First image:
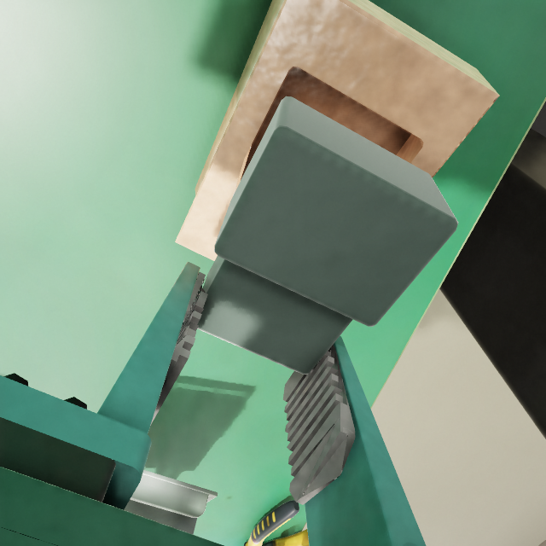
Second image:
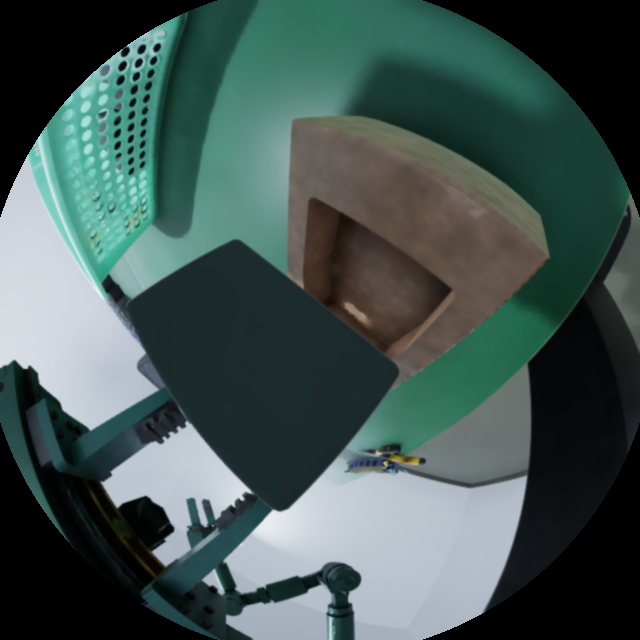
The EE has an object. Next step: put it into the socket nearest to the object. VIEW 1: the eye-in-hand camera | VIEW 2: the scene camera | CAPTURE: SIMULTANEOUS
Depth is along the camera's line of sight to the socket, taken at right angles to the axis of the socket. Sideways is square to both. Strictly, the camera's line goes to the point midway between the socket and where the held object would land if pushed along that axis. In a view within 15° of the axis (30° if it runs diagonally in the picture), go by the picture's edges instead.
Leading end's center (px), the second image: x=294, y=358
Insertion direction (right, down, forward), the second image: [0.68, -0.59, 0.44]
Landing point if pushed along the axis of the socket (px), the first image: x=311, y=185
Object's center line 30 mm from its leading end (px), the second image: x=216, y=426
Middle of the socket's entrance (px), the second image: x=351, y=306
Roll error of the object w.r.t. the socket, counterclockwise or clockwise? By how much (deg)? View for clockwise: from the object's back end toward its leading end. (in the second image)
0°
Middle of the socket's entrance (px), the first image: x=309, y=186
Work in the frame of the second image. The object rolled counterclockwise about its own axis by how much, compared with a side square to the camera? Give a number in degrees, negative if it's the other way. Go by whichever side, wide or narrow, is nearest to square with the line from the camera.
+15
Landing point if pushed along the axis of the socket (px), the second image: x=352, y=306
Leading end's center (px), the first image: x=304, y=227
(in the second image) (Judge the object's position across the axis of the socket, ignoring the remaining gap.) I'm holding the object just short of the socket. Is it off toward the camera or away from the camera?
It's off toward the camera.
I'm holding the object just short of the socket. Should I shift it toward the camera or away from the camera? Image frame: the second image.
I should shift it away from the camera.
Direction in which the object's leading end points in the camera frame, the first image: [0.07, -0.54, 0.84]
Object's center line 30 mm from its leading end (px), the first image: x=302, y=283
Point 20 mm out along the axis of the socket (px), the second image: x=311, y=342
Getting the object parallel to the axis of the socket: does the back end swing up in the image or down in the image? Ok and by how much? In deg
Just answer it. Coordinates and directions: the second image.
0°
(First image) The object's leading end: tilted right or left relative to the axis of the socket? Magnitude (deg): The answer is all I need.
Left, 3°
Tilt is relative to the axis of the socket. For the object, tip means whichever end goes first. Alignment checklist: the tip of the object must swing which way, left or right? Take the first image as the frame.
right
